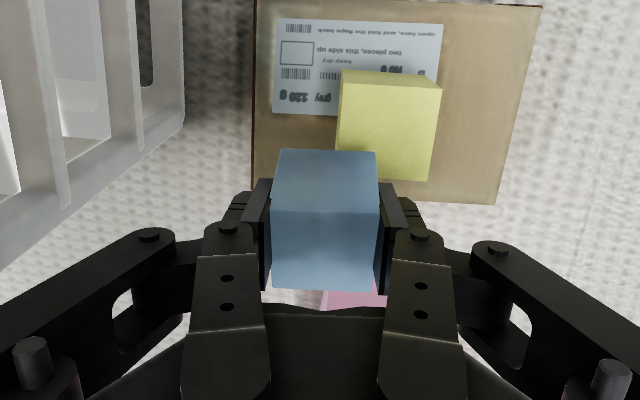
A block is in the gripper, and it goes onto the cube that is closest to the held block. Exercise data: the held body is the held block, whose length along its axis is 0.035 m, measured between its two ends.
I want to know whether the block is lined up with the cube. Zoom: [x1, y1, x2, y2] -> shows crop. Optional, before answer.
[110, 0, 500, 390]
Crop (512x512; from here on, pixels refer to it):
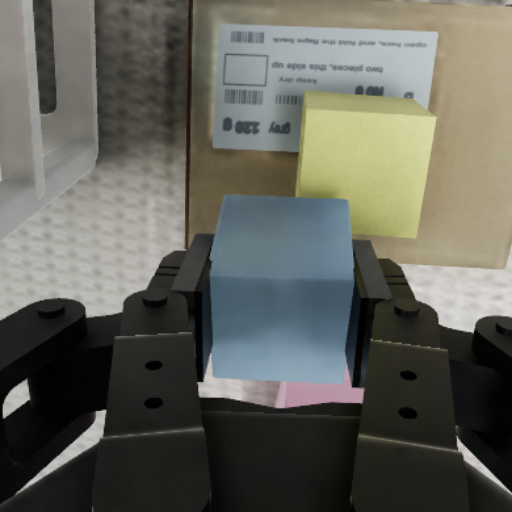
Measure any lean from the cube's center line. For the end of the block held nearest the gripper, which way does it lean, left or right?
left
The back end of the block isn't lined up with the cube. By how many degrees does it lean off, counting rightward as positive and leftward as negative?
-2°
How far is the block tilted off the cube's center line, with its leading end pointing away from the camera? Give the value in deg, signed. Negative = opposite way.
-13
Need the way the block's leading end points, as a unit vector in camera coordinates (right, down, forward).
[0.05, -0.60, 0.80]
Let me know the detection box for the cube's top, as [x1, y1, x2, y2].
[295, 106, 437, 239]
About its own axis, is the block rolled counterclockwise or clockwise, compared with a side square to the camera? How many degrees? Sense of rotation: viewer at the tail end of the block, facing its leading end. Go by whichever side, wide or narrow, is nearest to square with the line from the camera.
counterclockwise, 2°
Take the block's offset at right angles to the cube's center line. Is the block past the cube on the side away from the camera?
Yes
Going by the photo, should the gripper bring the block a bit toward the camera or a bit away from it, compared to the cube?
A bit toward the camera, 17.1 mm.
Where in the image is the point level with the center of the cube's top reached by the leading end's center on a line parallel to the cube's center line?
(285, 240)
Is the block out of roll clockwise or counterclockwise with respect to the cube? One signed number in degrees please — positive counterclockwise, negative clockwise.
2
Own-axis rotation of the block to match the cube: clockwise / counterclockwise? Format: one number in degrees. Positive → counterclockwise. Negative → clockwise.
-2
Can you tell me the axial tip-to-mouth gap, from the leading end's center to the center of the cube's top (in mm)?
5.5 mm
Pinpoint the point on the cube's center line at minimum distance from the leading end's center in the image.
(365, 181)
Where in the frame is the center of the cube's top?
(363, 175)
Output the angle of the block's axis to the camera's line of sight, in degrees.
36°
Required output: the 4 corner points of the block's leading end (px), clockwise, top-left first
(223, 193), (348, 197), (339, 295), (228, 291)
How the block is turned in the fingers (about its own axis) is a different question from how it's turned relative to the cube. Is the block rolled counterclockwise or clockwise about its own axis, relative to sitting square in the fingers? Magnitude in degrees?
counterclockwise, 1°
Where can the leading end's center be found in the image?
(284, 247)
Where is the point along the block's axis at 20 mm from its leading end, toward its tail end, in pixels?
(281, 292)
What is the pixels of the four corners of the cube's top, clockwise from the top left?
(305, 106), (437, 116), (416, 239), (295, 230)
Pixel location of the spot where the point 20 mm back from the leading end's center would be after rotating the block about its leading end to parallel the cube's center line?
(282, 276)
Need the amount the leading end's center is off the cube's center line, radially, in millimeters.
29.2 mm
